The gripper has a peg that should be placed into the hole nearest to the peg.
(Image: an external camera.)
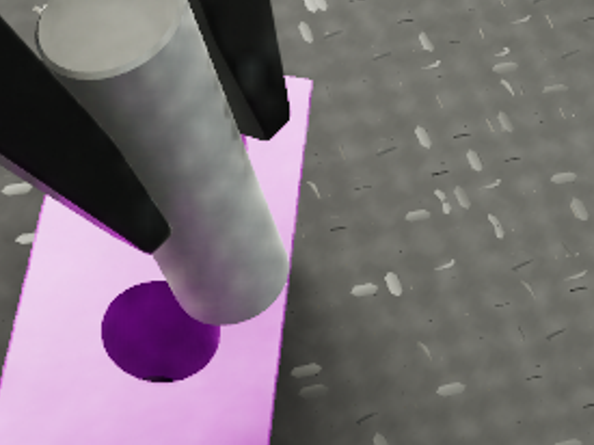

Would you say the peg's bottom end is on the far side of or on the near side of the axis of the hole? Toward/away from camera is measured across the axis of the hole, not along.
Near side
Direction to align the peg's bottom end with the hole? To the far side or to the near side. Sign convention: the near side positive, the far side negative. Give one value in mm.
-1
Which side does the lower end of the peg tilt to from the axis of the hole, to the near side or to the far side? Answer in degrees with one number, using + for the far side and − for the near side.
+1.4
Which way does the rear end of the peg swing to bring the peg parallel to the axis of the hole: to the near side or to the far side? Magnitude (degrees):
Far side, 1.4 deg
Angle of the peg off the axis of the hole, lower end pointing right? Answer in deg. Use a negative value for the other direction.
+19.2
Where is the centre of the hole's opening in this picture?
(160, 330)
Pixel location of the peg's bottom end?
(231, 276)
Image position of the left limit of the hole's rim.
(101, 325)
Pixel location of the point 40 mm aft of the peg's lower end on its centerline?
(136, 74)
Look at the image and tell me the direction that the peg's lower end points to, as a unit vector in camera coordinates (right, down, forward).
[0.25, 0.43, 0.87]
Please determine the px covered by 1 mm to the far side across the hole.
5.8
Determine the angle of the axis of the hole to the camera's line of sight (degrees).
31.3 deg
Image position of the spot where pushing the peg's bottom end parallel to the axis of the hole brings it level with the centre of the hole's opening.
(222, 342)
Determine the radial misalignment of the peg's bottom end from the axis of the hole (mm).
9 mm
